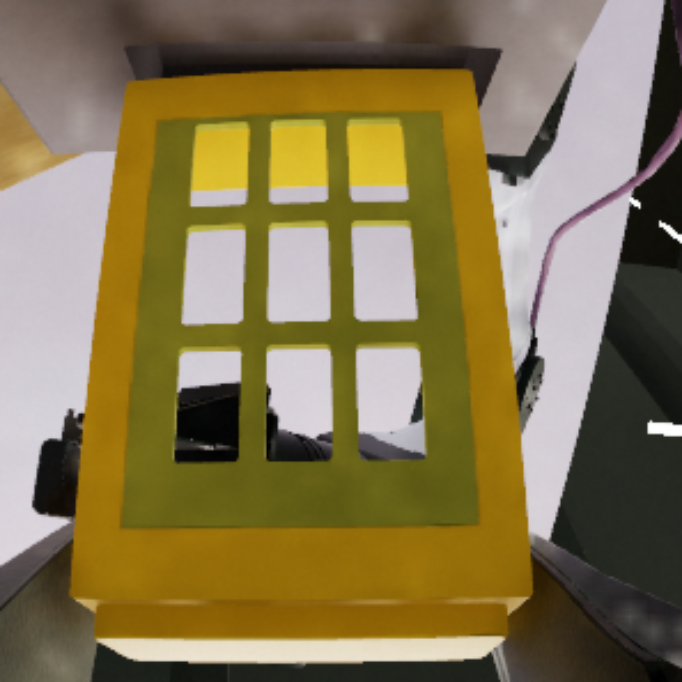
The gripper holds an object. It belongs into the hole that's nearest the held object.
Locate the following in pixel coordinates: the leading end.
(301, 129)
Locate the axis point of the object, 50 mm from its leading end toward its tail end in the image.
(301, 354)
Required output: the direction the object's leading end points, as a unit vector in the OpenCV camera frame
[0.01, -0.95, 0.31]
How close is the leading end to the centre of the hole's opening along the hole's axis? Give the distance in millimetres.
6.6 mm
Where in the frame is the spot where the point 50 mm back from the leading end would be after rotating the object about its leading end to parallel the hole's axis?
(296, 377)
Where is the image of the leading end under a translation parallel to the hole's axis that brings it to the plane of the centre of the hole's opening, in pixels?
(301, 100)
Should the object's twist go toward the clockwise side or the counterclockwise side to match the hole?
clockwise
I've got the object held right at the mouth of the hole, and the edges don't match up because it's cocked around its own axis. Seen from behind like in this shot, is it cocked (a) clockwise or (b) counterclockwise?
b
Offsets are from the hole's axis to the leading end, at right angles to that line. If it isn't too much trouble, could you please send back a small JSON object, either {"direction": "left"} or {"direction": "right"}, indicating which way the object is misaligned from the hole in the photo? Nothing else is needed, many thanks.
{"direction": "left"}
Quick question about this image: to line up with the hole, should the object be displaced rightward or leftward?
It should be displaced rightward.
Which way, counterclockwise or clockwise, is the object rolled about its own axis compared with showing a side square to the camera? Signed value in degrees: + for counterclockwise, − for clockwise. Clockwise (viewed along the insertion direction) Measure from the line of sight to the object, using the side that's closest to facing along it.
3
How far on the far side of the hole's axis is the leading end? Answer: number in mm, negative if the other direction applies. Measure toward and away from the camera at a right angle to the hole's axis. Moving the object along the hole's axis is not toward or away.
4.0
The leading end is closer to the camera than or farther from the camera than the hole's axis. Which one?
farther
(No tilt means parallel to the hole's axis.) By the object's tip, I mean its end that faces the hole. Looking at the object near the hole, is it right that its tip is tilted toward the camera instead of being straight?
No
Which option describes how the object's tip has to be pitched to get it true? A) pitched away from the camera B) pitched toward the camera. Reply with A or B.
B
